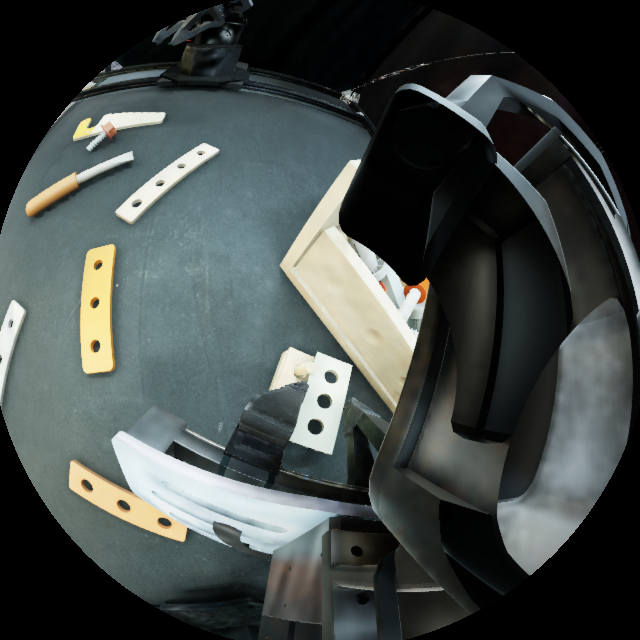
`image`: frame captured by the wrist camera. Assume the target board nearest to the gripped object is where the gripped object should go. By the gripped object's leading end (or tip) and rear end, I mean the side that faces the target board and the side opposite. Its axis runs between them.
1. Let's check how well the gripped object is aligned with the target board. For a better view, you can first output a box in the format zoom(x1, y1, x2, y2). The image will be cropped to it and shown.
zoom(210, 300, 380, 470)
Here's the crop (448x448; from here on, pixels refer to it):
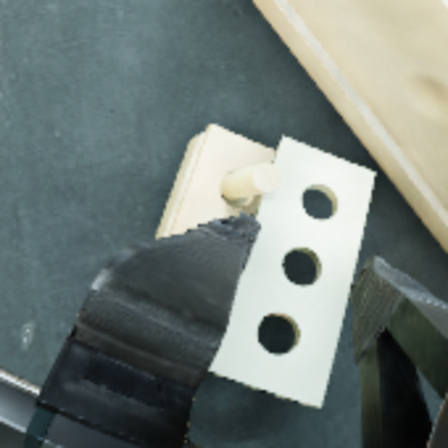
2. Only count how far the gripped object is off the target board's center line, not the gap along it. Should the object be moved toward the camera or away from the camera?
toward the camera
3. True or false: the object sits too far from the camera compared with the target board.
True
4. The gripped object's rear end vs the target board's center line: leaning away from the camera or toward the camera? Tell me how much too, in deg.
toward, 9.2 degrees
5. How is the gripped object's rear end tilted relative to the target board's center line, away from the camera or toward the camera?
toward
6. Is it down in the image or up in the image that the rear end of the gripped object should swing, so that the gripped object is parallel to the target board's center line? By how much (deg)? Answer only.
down, 15.3 degrees
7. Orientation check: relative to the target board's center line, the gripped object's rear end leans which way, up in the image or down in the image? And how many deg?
up, 15.3 degrees
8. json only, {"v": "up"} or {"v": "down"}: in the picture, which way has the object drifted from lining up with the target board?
{"v": "down"}
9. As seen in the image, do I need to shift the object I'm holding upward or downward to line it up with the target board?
upward
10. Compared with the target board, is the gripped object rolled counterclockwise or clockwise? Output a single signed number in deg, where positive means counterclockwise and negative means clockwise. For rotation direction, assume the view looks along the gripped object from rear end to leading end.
-3.0
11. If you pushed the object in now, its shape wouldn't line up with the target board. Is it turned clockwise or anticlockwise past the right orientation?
It's turned clockwise past it.
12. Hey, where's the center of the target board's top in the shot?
x=218, y=249
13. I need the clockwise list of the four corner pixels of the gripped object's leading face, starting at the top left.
x=278, y=141, x=371, y=177, x=315, y=408, x=202, y=373
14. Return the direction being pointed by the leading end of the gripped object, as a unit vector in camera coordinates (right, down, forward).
[-0.30, 0.54, 0.78]
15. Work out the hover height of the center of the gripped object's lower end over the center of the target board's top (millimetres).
21.1 mm
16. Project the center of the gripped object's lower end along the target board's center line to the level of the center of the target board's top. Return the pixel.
x=264, y=266
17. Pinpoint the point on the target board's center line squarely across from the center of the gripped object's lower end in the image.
x=244, y=251
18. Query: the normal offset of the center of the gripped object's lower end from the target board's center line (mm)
15.7 mm
